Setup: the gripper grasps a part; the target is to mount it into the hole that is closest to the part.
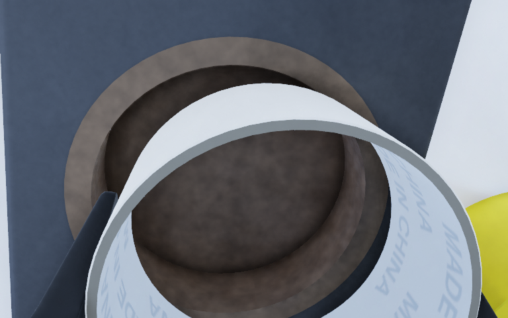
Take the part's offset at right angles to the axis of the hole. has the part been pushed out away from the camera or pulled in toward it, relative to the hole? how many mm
pushed out away from the camera, 4.6 mm
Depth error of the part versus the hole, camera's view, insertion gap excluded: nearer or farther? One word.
farther
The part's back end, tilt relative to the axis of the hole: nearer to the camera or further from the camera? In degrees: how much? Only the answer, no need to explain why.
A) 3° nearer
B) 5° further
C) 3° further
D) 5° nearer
D
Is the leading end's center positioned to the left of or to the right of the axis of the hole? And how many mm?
Right, 8.1 mm
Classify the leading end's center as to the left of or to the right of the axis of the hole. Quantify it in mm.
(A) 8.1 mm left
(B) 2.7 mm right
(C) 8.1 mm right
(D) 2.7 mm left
C
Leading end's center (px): (264, 222)
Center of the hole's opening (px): (232, 201)
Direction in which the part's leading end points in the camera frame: [-0.10, -0.28, 0.95]
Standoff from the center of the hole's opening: 7.7 mm
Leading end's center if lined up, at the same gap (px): (234, 214)
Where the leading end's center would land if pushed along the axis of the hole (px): (261, 209)
